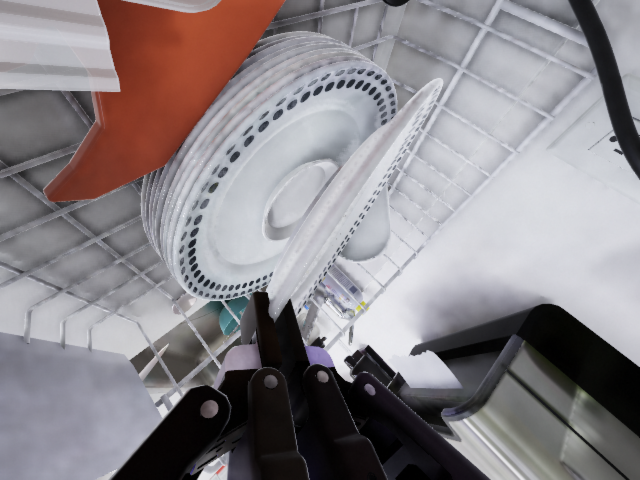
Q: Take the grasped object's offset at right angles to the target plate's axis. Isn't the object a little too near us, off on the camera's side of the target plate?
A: Yes
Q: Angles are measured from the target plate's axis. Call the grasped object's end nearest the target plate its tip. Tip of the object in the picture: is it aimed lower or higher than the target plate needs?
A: lower
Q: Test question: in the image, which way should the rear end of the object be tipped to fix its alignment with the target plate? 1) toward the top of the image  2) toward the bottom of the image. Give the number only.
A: 2
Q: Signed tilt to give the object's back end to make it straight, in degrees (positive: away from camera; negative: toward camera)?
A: -10°
